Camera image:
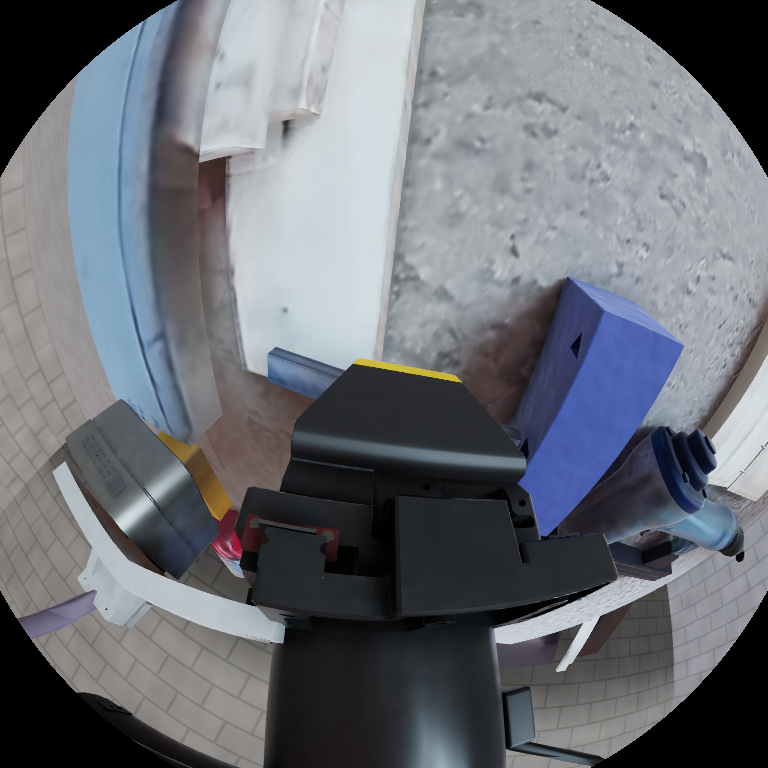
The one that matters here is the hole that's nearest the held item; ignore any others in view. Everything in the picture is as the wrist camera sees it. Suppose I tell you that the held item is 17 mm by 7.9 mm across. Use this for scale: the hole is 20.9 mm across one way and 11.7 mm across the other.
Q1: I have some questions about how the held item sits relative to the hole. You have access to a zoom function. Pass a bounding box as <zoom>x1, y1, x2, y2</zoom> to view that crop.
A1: <zoom>460, 380, 590, 510</zoom>
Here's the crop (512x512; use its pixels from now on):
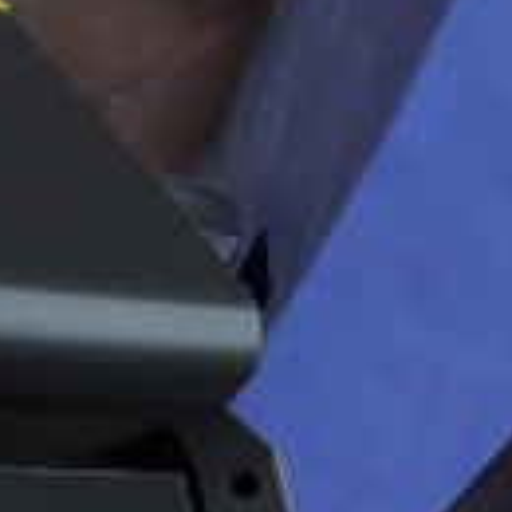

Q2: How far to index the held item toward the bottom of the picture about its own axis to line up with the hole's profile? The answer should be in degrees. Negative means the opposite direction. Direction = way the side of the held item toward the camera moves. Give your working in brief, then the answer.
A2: Across its leading end, its midline runs from [174, 311] to [241, 216]
Matched to the hole, that would run from [174, 310] to [241, 217]
So it's rolled about 1° toward the top of the picture
Answer: 1

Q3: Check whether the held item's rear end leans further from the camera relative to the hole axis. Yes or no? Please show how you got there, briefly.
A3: Leading end at [207, 265]
10 mm back along its center line: [133, 241]
If it were straight, that would be at [129, 246]
The difference has a component of 1.9 px nearer to the camera
At about 1.8 px/mm, that's 1.9 / 1.8 = 1.1 mm
Its rear end leans asin(1.1 / 10) = 6° that way, so its leading end points further from the camera
Answer: no

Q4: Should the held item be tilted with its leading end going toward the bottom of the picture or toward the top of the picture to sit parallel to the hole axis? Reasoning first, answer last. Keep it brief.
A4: Leading end at [207, 265]
10 mm back along its center line: [133, 241]
If it were straight, that would be at [129, 246]
The difference has a component of 5.6 px toward the top of the picture
At about 8.54 px/mm, that's 5.6 / 8.54 = 0.7 mm
Its rear end leans asin(0.7 / 10) = 4° that way, so its leading end points toward the bottom of the picture
Answer: up
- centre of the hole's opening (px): [232, 319]
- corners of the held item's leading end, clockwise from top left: [238, 194], [244, 240], [175, 334], [173, 288]
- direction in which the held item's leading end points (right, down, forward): [0.94, 0.32, -0.09]
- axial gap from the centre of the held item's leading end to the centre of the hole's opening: 3.8 mm
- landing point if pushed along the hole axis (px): [235, 272]
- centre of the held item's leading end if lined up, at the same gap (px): [203, 312]
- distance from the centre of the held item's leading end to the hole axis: 6.5 mm
